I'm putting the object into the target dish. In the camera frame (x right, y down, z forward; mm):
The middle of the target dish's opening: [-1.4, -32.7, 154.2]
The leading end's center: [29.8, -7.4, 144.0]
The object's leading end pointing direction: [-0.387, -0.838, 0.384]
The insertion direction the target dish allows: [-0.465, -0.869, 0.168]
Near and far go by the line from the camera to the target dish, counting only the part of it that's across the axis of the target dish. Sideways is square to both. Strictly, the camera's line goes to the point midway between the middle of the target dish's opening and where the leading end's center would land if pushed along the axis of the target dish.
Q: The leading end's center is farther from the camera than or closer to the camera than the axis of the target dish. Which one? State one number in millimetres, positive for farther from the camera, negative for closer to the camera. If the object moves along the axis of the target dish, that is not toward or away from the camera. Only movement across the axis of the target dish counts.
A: -1.5
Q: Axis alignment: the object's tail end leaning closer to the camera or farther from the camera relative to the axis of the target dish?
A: Closer
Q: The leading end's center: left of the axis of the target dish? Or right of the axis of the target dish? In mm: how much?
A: Right, 16.0 mm
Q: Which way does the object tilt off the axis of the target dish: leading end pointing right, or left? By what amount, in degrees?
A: Right, 1.2°
